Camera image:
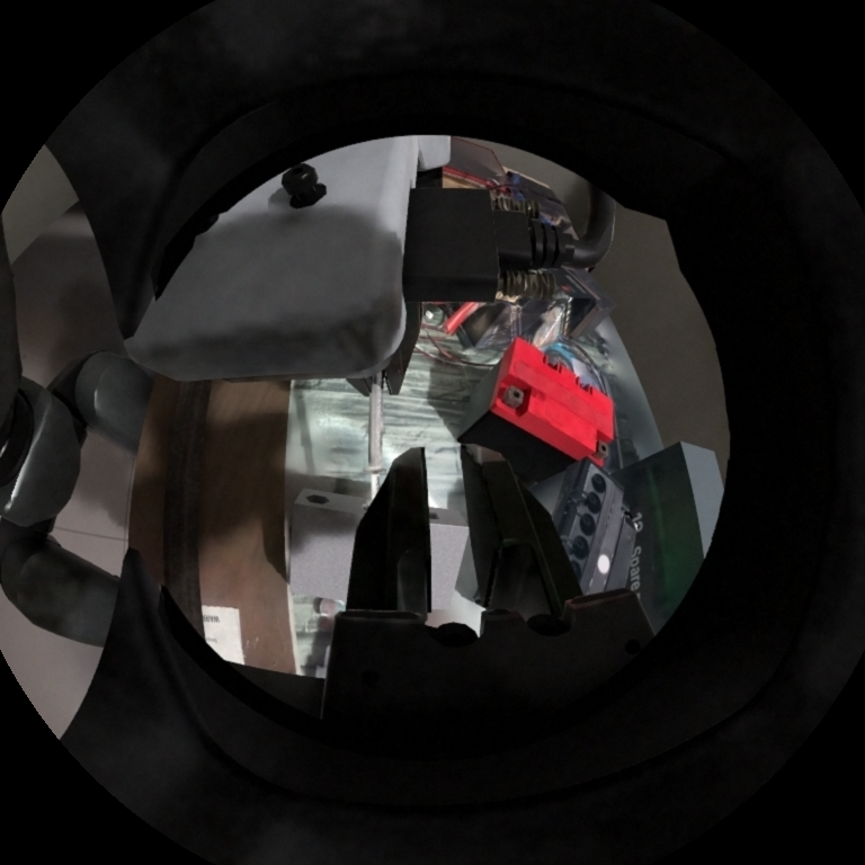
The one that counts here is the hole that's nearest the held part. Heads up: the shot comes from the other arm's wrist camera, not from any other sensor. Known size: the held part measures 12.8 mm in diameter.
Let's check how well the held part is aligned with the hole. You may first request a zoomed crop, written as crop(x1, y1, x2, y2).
crop(300, 390, 460, 550)
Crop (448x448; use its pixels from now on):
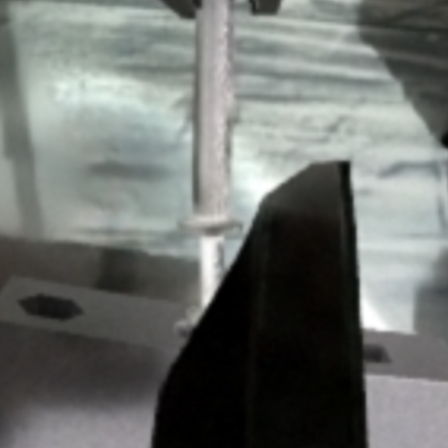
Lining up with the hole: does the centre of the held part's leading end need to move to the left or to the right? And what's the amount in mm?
0.3 mm left
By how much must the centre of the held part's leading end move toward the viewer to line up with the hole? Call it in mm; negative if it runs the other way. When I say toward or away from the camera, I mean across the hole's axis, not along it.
-6.2
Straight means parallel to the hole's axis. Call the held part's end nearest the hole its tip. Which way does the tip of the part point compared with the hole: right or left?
Right
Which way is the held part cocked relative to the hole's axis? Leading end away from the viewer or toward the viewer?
toward
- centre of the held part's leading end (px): (212, 319)
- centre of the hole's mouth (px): (208, 332)
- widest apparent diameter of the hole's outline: 71 px
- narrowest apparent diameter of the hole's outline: 25 px
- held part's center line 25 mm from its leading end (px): (212, 187)
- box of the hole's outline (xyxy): [173, 318, 243, 346]
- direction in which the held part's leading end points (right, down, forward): [-0.03, 1.00, 0.07]
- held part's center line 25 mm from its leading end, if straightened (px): (232, 190)
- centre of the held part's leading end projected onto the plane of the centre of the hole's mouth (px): (208, 343)
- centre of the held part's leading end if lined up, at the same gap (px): (212, 308)
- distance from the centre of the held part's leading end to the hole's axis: 6.2 mm
